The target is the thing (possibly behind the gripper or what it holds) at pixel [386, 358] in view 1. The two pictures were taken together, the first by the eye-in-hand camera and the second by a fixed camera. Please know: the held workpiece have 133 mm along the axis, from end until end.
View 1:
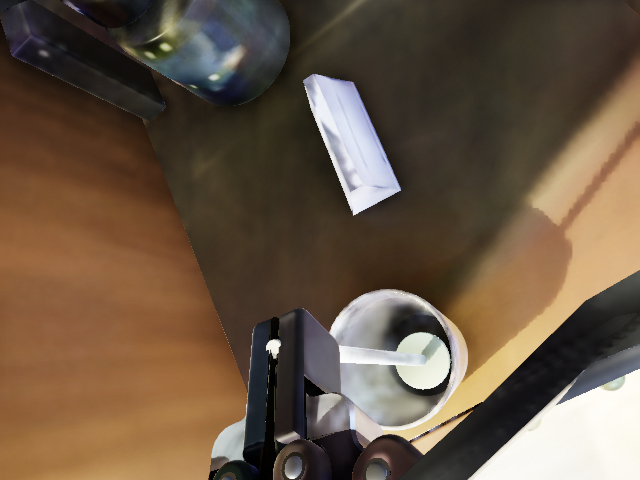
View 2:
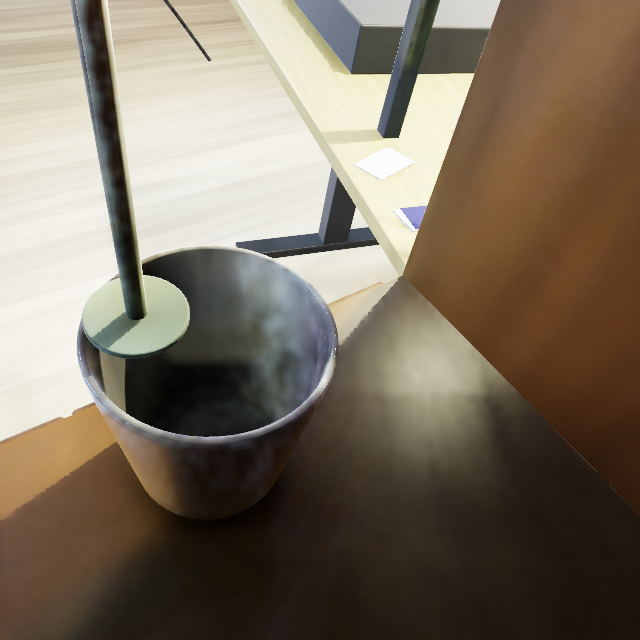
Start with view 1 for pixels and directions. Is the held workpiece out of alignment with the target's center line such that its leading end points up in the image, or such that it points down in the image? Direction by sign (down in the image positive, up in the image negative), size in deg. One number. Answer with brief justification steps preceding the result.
Leading end at (422,360)
50 mm back along its center line: (386,357)
If it were straight, that would be at (385,365)
The difference has a component of 7.4 px up in the image
At about 2.65 px/mm, that's 7.4 / 2.65 = 2.8 mm
Its tail end leans asin(2.8 / 50) = 3° that way, so its leading end points down in the image
Final answer: 3

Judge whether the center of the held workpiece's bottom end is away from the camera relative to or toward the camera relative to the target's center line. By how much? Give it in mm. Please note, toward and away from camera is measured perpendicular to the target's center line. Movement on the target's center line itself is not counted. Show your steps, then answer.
View 1: leading end at (422,360), target at (386,358)
View 2: leading end at (137,317), target at (213,328)
Let g be the gap along the axis, d the offset away from view 1's camera, and s the offset downward in view 1
s ≈ 2.8 mm
In view 1 it looks -16.5 mm out along the axis: 0.34 g + 0.94 d - 0.01 s = -16.5
In view 2 it looks 2.6 mm out along the axis: 0.64 g + 0.09 d + 0.76 s = 2.6
Solving: g = 3.4 mm, d = -18.7 mm
Final answer: Toward, 18.7 mm

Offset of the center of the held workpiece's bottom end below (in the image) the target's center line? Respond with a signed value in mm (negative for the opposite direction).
2.8
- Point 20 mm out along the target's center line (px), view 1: (371,359)
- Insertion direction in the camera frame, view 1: [0.45, 0.16, 0.88]
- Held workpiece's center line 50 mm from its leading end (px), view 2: (110,149)
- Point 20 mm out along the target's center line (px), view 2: (214,274)
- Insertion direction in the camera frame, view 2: [-0.16, 0.66, 0.74]
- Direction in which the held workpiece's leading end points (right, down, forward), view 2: [-0.16, 0.61, 0.77]
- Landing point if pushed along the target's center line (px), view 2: (138,325)
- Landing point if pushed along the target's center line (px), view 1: (424,360)

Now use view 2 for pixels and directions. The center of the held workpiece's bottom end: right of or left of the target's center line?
Left
